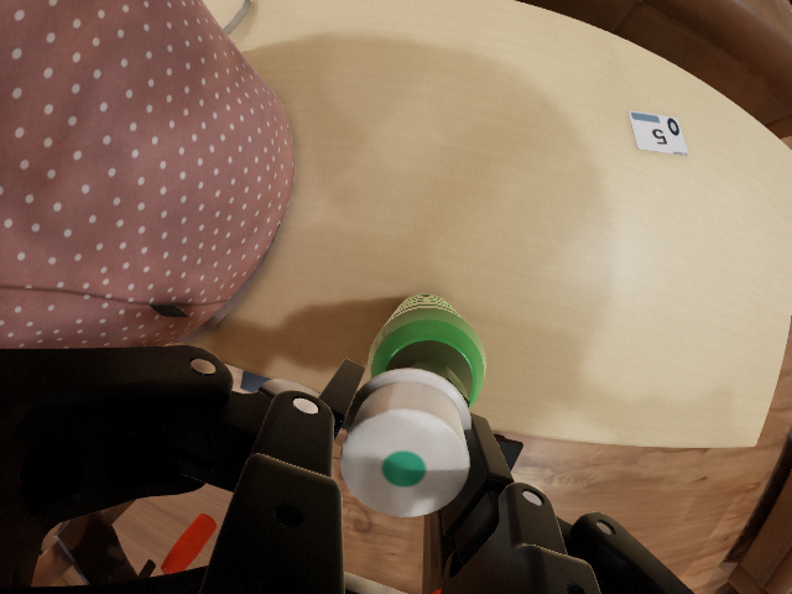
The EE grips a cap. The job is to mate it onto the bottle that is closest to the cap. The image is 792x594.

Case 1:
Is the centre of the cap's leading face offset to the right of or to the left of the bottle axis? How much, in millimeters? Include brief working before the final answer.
Leading end at (408, 426), bottle at (429, 414)
Gap along the axis ≈ 19.5 mm
Pushed straight on, it lands at (411, 403)
Its miss has a component of 18.8 px to the left
Scale that way ≈ 2.92 px/mm
Offset = 18.8 / 2.92 = 6.4 mm
Answer: 6.4 mm left

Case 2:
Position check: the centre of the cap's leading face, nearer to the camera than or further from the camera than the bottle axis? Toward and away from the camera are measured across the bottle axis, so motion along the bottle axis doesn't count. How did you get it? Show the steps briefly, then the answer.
Leading end at (408, 426), bottle at (429, 414)
Gap along the axis ≈ 19.5 mm
Pushed straight on, it lands at (411, 403)
Its miss has a component of 10.9 px nearer to the camera
Scale that way ≈ 2.66 px/mm
Offset = 10.9 / 2.66 = 4.1 mm
Answer: nearer
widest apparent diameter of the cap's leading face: 123 px
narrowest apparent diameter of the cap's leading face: 110 px
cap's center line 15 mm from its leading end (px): (405, 451)
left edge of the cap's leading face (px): (346, 423)
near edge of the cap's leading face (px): (409, 367)
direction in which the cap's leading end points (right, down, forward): [0.08, -0.06, 0.99]
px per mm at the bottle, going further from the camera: 2.6
